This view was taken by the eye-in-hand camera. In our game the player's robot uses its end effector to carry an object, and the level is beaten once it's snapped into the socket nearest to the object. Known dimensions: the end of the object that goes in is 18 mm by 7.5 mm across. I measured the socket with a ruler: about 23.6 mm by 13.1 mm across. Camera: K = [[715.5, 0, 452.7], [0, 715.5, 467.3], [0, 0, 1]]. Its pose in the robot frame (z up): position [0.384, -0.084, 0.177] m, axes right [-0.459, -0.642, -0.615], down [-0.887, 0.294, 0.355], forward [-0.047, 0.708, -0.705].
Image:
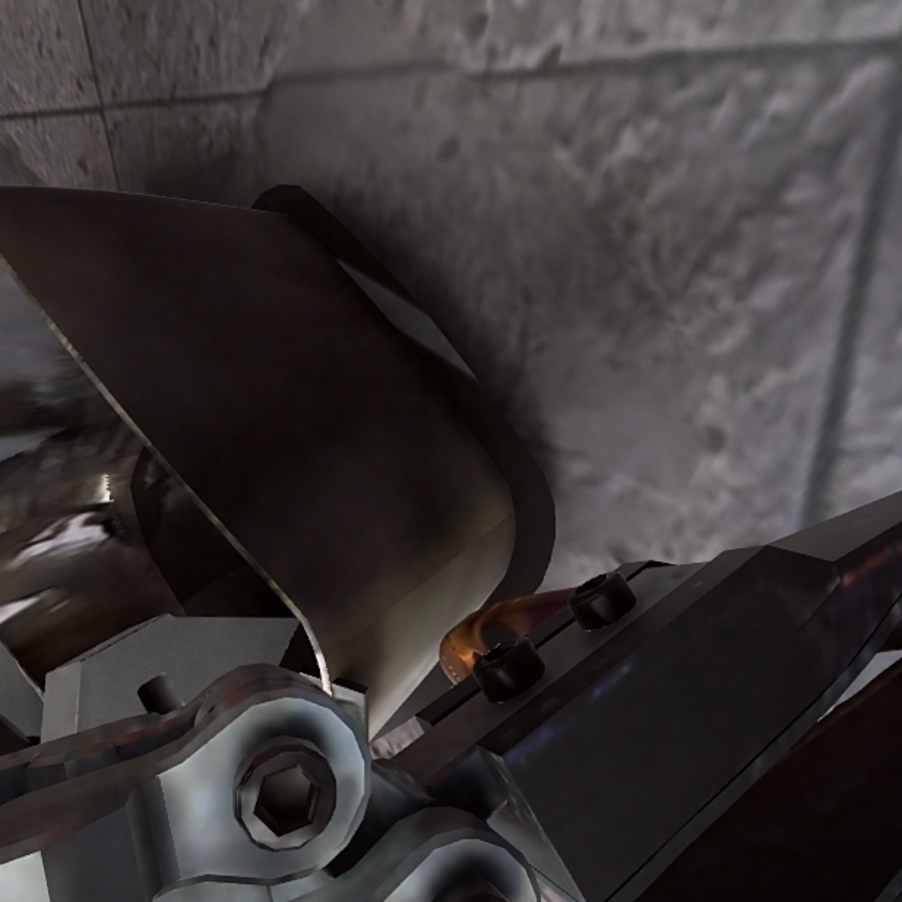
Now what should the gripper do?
Swing the object's back end 7.1 deg away from the camera, pivoting on its leading end. Move the object 3.1 mm away from the camera. Then guide it straight in.

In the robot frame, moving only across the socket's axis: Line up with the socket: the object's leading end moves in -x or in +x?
-x

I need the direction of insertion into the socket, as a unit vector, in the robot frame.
[0.00, 1.00, 0.00]

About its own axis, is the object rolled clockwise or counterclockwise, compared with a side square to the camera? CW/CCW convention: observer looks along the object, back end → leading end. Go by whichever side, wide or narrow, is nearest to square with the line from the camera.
counterclockwise

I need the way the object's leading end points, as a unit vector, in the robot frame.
[-0.05, 0.99, -0.11]

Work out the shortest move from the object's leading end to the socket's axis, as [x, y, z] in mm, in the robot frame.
[-1.2, 0.0, -2.9]

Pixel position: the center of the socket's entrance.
[165, 706]

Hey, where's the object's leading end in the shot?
[453, 661]

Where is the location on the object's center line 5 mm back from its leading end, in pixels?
[467, 659]

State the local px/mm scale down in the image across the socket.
2.8

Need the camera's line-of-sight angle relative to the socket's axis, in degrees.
19.4 deg

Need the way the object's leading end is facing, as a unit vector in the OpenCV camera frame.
[-0.54, 0.30, 0.78]

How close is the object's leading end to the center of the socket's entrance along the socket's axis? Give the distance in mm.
172.7 mm

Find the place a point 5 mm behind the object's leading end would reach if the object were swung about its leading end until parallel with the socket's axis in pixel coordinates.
[469, 658]

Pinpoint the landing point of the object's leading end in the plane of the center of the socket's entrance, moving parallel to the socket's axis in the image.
[157, 708]
